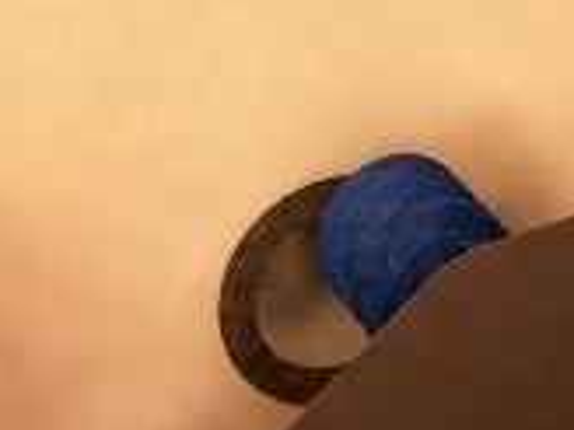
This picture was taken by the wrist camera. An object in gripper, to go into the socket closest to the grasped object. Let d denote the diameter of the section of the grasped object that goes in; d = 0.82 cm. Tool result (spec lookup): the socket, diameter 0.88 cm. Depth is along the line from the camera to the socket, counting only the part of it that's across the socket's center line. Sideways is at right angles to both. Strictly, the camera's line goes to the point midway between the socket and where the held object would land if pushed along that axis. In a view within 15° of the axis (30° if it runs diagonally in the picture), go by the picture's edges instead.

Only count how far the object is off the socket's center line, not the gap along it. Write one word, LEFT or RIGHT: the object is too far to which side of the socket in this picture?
RIGHT
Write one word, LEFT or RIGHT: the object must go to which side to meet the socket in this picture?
LEFT
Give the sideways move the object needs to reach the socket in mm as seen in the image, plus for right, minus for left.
-4.1 mm
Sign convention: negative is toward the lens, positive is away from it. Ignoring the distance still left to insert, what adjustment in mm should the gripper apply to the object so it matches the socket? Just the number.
1.6
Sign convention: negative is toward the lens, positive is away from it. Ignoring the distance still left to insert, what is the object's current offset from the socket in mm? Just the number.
-1.6
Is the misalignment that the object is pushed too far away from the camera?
No
